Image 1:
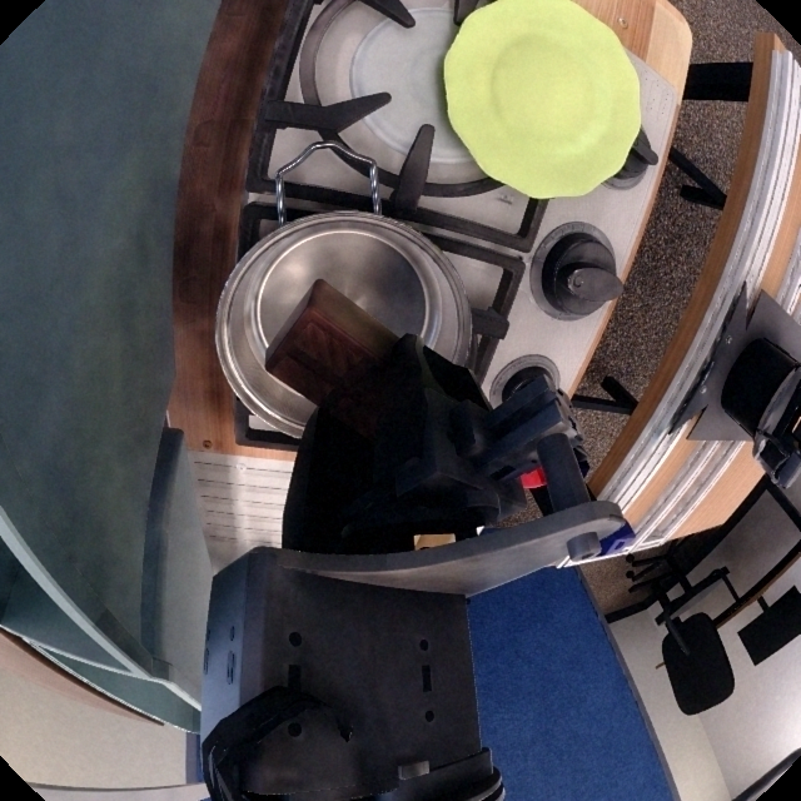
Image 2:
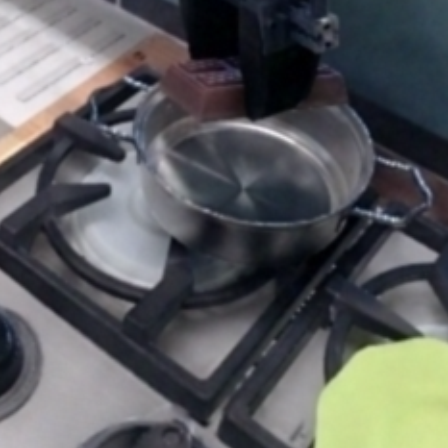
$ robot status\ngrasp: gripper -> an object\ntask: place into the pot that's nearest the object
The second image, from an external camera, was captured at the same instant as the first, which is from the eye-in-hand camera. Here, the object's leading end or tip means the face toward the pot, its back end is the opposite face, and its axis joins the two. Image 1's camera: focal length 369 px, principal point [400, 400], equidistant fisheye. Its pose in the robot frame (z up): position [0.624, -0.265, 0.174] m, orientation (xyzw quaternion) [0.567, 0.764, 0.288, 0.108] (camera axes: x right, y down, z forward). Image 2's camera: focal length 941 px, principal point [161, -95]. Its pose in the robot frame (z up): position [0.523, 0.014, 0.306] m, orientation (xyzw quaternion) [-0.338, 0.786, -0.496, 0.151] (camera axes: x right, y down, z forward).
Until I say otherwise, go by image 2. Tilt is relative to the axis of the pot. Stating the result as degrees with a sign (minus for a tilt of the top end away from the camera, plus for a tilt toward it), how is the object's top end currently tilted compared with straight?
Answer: -16°
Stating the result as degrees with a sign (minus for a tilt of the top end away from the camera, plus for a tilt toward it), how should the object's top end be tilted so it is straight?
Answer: +16°
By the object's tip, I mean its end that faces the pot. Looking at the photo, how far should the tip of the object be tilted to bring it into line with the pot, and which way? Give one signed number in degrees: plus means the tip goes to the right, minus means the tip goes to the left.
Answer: -3°
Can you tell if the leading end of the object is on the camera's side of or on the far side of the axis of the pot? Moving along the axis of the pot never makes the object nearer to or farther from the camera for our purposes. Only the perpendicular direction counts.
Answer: camera's side
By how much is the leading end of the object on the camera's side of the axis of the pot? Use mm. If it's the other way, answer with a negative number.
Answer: +10
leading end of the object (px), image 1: [379, 380]
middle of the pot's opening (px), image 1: [344, 345]
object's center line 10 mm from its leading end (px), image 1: [374, 401]
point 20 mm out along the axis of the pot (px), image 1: [346, 371]
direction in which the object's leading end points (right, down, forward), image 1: [0.11, -0.65, 0.75]
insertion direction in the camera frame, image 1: [-0.16, -0.56, 0.81]
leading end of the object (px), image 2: [253, 96]
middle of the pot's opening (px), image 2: [252, 134]
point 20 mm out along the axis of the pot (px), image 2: [259, 95]
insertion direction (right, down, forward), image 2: [-0.10, 0.88, 0.46]
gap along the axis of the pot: 27 mm
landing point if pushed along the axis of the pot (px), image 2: [244, 149]
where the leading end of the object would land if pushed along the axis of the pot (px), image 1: [371, 343]
